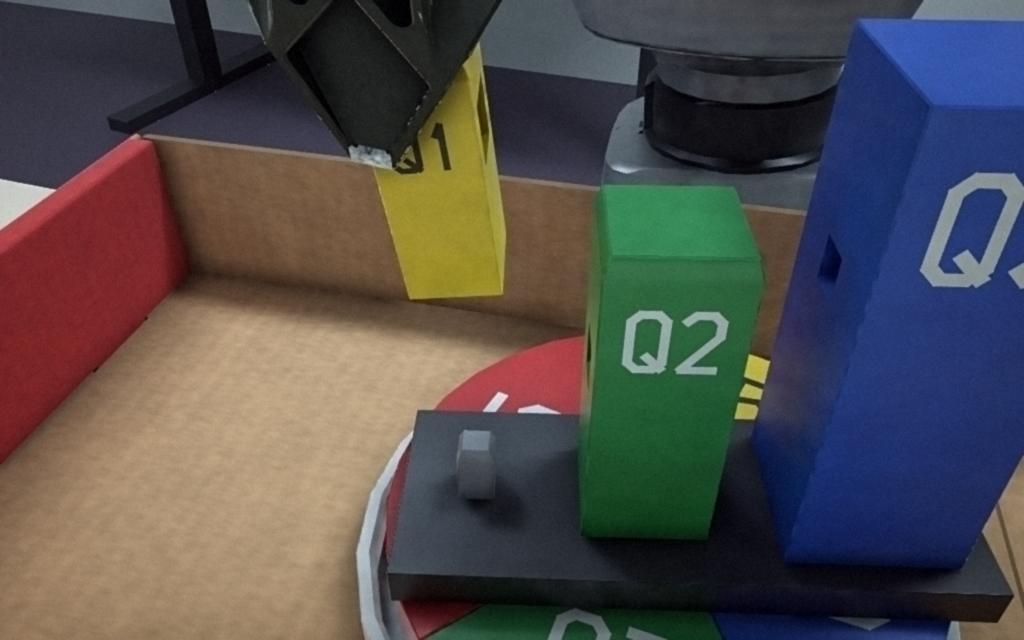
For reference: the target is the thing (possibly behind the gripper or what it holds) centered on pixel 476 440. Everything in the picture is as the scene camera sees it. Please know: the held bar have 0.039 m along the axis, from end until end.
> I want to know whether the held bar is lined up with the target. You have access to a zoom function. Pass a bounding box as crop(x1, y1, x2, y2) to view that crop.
crop(230, 50, 710, 530)
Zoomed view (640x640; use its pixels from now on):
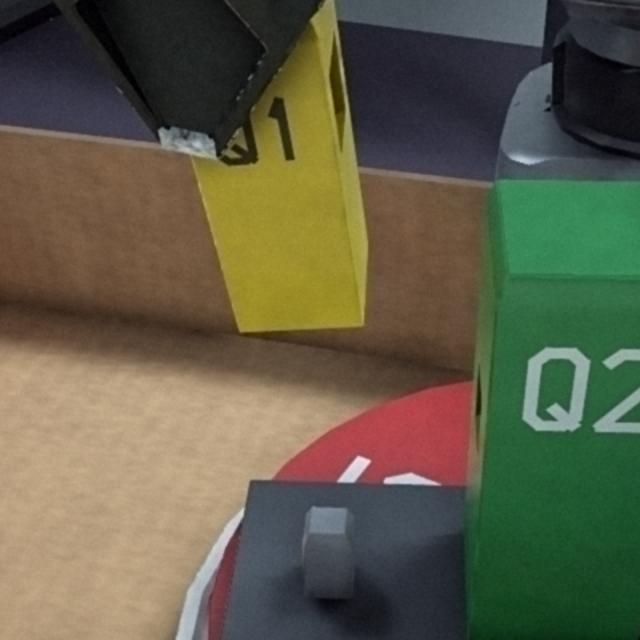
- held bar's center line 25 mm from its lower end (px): (268, 104)
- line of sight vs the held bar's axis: 47 degrees
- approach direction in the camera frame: [0.00, 0.79, 0.61]

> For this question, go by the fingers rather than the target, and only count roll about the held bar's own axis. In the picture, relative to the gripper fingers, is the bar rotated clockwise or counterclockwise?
It's rotated counterclockwise.

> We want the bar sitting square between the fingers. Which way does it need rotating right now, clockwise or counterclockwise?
It needs rotating clockwise, by 9°.

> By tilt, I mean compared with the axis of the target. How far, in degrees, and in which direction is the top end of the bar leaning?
6° to the left

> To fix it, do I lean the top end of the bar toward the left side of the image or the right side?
Right side
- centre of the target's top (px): (328, 520)

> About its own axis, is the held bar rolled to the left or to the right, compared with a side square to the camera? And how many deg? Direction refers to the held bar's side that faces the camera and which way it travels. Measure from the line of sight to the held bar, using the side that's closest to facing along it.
left, 12 degrees

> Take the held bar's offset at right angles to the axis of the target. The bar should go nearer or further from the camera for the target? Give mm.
Nearer, 2 mm.

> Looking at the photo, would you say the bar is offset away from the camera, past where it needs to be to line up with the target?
Yes
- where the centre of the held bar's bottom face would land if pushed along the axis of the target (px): (316, 507)
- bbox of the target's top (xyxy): [304, 503, 350, 536]
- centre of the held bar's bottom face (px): (305, 287)
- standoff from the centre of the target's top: 36 mm

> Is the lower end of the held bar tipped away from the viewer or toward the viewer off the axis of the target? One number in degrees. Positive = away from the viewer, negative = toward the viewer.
+9

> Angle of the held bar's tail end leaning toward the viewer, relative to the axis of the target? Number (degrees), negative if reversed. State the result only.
+9

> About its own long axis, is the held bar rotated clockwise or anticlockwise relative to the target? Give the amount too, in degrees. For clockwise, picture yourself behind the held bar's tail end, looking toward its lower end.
0 degrees
